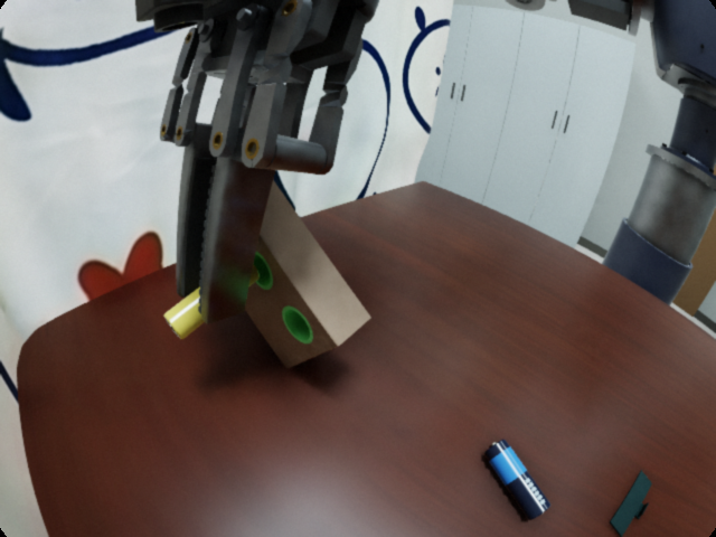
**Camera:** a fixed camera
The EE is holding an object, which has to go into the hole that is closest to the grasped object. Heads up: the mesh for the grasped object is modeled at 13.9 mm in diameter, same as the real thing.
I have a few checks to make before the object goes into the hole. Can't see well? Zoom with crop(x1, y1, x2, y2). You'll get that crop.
crop(170, 210, 330, 370)
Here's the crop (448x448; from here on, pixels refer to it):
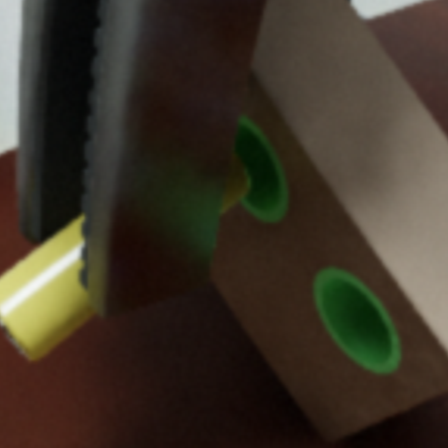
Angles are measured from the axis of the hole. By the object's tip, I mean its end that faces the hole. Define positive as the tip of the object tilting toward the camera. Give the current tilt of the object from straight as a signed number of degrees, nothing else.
6.1
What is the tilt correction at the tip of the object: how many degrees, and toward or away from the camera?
6.1° away from the camera
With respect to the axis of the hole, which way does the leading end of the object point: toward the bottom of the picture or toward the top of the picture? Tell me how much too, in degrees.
8.6 deg up
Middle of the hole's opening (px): (249, 167)
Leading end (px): (231, 155)
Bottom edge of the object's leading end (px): (252, 186)
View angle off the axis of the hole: 62.1 deg
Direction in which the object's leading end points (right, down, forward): [0.59, -0.55, 0.59]
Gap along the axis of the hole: 2 mm
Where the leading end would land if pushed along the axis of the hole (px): (239, 152)
